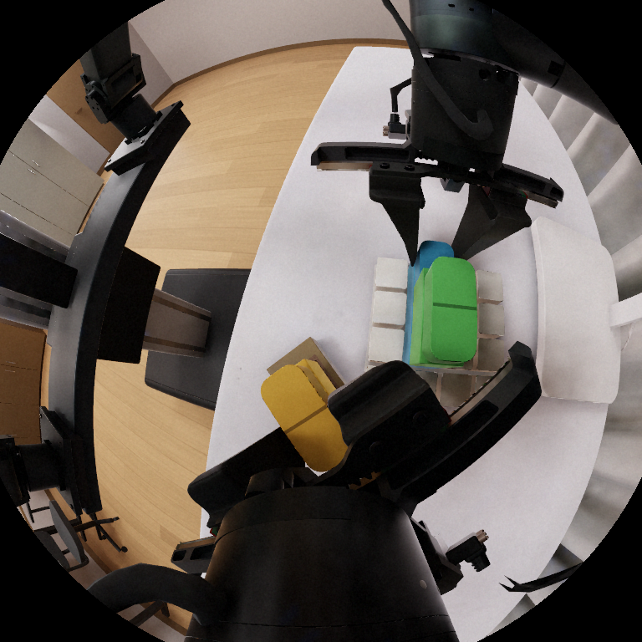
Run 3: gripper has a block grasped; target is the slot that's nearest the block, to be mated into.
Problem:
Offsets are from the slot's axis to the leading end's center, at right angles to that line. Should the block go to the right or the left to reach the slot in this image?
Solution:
The left
